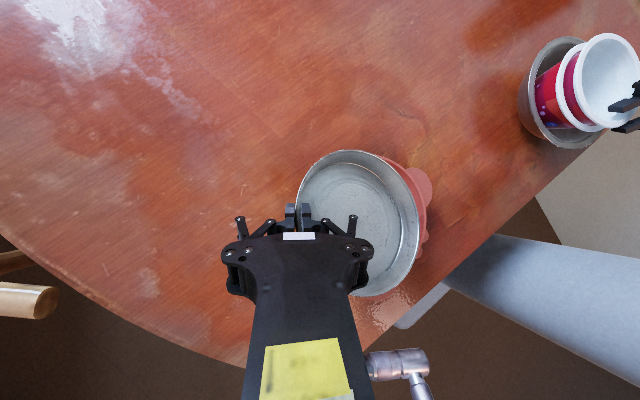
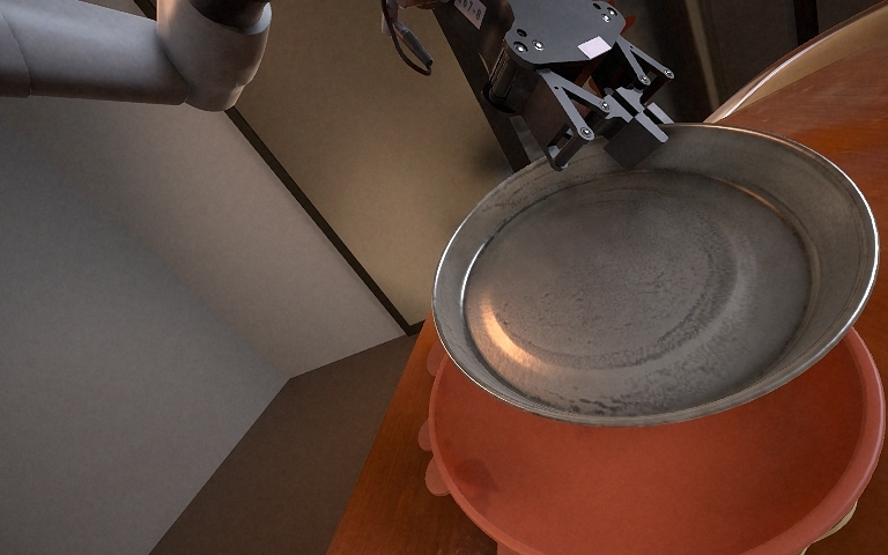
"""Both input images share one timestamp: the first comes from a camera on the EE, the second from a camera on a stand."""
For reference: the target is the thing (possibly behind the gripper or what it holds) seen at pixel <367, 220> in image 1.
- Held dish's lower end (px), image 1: (353, 221)
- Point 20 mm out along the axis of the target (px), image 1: (374, 223)
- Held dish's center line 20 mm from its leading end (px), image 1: (364, 218)
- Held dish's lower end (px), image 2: (587, 269)
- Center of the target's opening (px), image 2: (574, 347)
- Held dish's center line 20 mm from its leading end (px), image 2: (576, 239)
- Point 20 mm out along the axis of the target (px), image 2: (556, 315)
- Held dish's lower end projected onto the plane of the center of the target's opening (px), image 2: (606, 309)
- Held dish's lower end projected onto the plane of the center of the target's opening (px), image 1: (345, 218)
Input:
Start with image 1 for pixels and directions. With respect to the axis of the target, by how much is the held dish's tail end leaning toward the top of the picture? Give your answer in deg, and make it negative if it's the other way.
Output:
+17
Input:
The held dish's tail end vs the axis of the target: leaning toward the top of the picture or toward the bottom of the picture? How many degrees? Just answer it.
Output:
Up, 17°
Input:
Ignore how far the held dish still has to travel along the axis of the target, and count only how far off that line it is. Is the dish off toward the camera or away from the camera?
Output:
toward the camera
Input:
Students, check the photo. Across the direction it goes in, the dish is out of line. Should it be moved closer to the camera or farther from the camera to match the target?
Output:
Farther
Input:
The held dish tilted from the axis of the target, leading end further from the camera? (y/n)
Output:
No
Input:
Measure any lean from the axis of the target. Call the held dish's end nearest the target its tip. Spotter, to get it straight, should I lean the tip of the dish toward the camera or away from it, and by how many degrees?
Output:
Away from the camera, 8°
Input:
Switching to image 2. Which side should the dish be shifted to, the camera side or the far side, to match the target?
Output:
The camera side, 17 mm.
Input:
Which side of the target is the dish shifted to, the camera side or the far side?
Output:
The far side, 17 mm.
